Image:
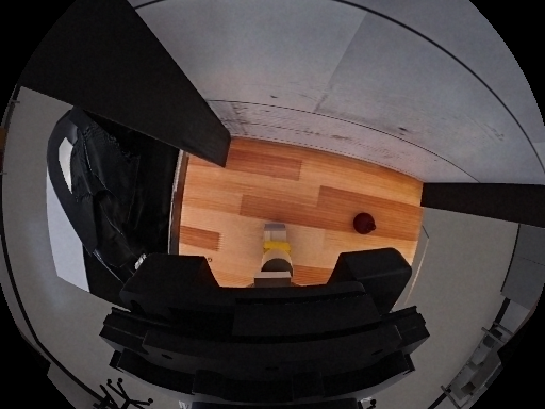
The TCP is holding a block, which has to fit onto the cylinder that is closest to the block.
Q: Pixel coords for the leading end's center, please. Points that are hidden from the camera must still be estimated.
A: (272, 286)
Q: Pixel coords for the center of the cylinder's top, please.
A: (277, 272)
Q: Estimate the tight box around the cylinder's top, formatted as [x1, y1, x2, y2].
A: [260, 257, 293, 287]
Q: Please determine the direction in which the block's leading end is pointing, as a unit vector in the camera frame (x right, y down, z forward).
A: [-0.02, 0.00, 1.00]
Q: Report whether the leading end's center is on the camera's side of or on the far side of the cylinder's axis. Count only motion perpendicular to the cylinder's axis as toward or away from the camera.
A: far side
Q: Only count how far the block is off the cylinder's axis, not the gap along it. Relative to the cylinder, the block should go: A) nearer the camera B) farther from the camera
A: A
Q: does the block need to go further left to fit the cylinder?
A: no
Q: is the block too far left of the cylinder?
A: yes
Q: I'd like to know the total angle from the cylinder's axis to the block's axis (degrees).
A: 5.1 degrees
